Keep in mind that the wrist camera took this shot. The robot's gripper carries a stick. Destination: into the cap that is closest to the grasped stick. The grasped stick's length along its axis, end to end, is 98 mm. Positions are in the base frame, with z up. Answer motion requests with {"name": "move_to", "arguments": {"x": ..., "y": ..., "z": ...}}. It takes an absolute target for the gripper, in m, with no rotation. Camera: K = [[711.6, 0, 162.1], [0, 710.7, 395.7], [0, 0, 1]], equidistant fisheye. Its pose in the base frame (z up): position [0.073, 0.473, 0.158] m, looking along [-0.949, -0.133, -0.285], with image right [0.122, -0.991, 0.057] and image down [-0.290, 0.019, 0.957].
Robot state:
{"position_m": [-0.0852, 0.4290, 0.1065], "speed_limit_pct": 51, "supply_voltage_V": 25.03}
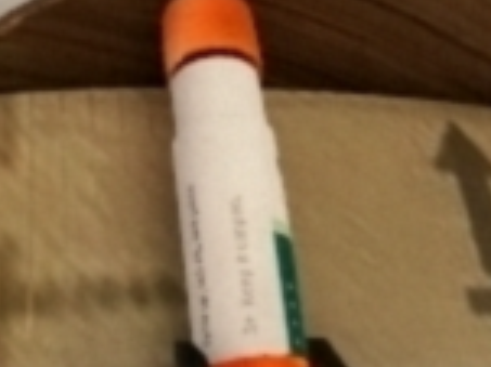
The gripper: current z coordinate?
0.1065 m

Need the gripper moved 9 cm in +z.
{"name": "move_to", "arguments": {"x": -0.0852, "y": 0.4290, "z": 0.1965}}
